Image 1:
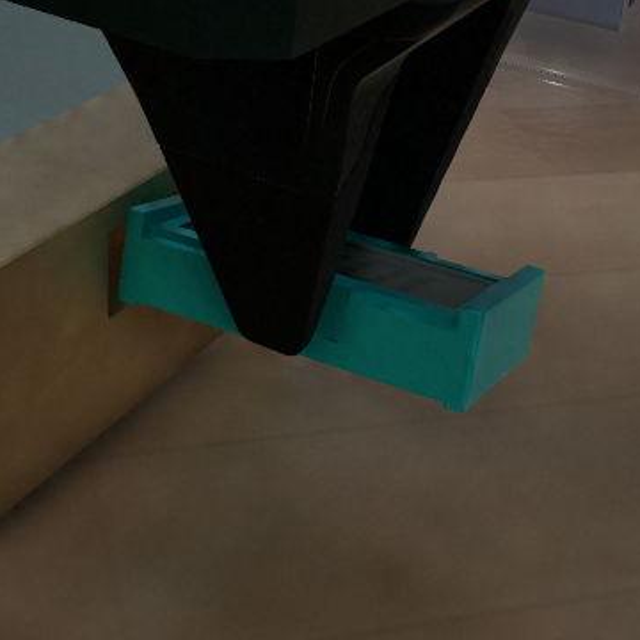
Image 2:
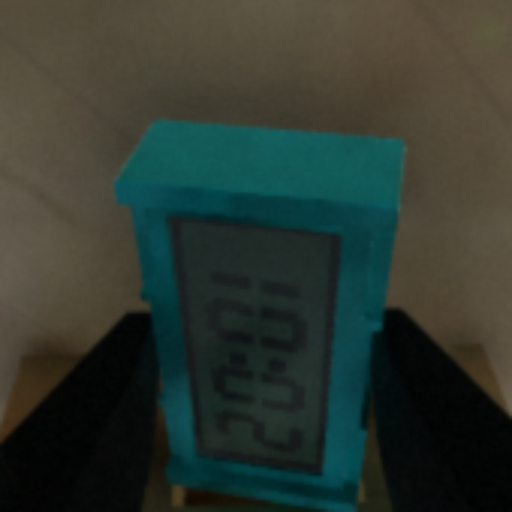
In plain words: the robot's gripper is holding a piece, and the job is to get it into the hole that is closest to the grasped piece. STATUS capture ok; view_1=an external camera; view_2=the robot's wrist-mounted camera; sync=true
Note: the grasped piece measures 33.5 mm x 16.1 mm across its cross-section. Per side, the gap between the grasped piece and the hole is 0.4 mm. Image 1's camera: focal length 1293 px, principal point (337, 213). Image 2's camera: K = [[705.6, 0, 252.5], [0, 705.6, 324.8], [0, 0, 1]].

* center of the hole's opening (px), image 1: (166, 238)
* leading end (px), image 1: (175, 237)
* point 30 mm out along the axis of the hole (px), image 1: (314, 289)
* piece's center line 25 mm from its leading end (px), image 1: (299, 274)
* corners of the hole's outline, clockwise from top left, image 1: (108, 232), (220, 162), (216, 242), (107, 320)
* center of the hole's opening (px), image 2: (266, 465)
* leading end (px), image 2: (267, 462)
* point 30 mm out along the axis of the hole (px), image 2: (268, 347)
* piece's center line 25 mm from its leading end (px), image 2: (266, 368)
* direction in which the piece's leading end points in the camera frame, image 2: [0.02, 0.73, 0.68]
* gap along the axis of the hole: 1.9 mm
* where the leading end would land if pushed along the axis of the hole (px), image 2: (267, 469)
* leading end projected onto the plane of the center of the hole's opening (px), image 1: (166, 234)
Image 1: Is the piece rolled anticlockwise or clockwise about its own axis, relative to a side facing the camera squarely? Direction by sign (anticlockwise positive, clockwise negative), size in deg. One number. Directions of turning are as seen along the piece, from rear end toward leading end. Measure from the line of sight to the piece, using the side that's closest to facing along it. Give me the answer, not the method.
18
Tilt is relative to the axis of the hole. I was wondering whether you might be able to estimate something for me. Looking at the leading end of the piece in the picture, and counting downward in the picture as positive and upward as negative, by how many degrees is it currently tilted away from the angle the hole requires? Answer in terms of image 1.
+2°
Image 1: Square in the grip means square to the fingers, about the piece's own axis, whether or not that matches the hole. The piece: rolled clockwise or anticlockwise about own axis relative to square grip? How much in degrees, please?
clockwise, 11°
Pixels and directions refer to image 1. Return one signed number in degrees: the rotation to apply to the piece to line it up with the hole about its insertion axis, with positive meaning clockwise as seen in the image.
-13
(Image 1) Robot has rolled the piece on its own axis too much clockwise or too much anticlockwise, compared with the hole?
clockwise
